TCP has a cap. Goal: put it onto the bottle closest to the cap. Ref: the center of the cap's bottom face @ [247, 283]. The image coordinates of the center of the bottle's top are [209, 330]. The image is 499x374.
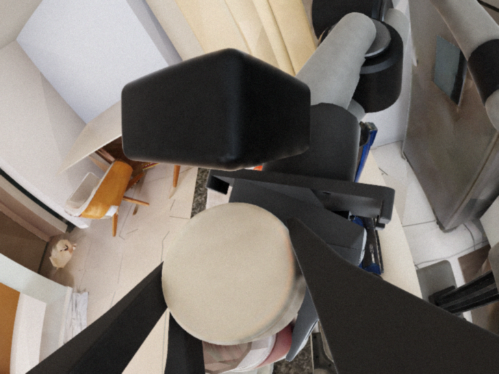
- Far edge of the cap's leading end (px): [198, 271]
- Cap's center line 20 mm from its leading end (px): [223, 270]
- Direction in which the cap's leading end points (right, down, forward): [0.31, 0.53, 0.79]
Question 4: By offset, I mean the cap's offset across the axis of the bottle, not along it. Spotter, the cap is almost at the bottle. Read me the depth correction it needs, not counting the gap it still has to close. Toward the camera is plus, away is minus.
-11.4 mm
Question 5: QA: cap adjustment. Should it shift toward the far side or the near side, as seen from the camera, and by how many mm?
Far side, 11.4 mm
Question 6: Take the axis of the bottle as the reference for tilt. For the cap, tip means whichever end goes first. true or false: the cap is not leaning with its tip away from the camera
false
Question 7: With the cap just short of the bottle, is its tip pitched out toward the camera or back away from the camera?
Back away from the camera
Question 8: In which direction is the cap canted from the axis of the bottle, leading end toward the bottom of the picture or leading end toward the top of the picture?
Up
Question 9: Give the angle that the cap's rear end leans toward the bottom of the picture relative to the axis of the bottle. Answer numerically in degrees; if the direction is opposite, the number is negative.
2
